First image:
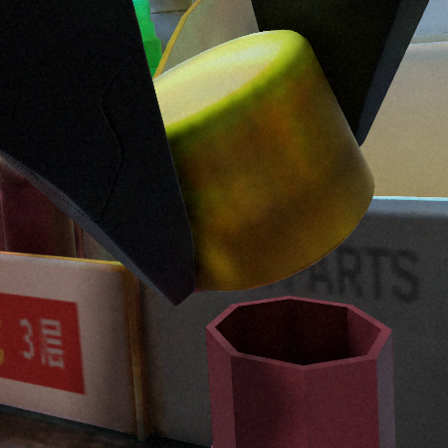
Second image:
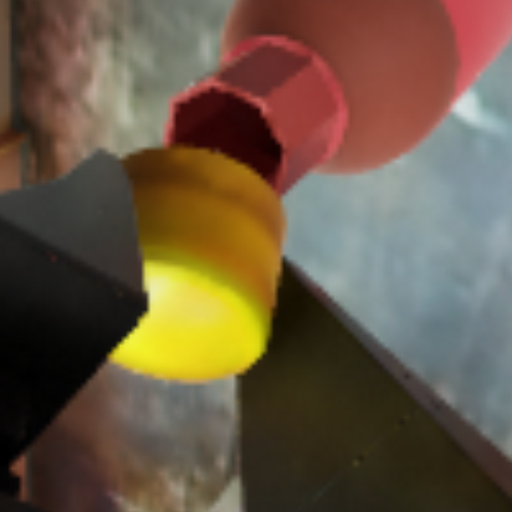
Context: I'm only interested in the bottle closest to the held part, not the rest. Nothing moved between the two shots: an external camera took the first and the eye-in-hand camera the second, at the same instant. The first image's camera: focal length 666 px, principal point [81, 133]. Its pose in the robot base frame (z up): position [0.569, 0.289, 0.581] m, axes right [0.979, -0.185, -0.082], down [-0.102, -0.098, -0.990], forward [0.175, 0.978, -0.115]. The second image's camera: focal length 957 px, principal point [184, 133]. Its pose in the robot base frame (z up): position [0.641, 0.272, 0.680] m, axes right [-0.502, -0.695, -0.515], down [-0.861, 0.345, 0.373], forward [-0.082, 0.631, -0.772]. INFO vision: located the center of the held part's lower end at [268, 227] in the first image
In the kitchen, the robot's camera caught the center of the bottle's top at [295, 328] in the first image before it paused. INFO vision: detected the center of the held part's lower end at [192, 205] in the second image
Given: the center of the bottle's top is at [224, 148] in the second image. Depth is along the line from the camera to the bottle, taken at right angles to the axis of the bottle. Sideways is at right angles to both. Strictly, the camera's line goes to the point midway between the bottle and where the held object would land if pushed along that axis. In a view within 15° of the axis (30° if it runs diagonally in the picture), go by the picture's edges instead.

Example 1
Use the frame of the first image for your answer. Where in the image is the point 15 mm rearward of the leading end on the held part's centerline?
[226, 147]
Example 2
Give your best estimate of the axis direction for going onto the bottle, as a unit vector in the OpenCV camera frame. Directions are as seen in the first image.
[0.08, 0.99, 0.11]
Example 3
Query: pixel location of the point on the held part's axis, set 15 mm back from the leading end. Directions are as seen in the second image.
[175, 272]
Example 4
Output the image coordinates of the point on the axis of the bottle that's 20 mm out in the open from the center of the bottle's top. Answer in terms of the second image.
[169, 192]
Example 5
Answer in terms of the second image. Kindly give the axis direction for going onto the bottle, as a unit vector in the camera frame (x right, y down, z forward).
[0.51, -0.37, 0.77]
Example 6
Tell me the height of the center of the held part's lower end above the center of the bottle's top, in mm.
17.7
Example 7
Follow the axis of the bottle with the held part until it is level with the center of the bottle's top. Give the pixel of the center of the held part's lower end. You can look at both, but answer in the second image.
[239, 165]
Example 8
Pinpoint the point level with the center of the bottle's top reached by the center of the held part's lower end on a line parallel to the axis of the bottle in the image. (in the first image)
[274, 335]
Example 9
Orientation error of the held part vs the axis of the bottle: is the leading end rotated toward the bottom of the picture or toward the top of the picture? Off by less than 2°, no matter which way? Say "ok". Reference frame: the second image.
Up
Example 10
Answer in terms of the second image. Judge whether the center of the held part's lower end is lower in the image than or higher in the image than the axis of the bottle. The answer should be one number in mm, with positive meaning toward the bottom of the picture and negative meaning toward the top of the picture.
+4.4
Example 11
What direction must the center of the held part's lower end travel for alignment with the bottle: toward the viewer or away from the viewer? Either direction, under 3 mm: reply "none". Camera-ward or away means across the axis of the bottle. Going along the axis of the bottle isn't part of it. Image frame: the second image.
none
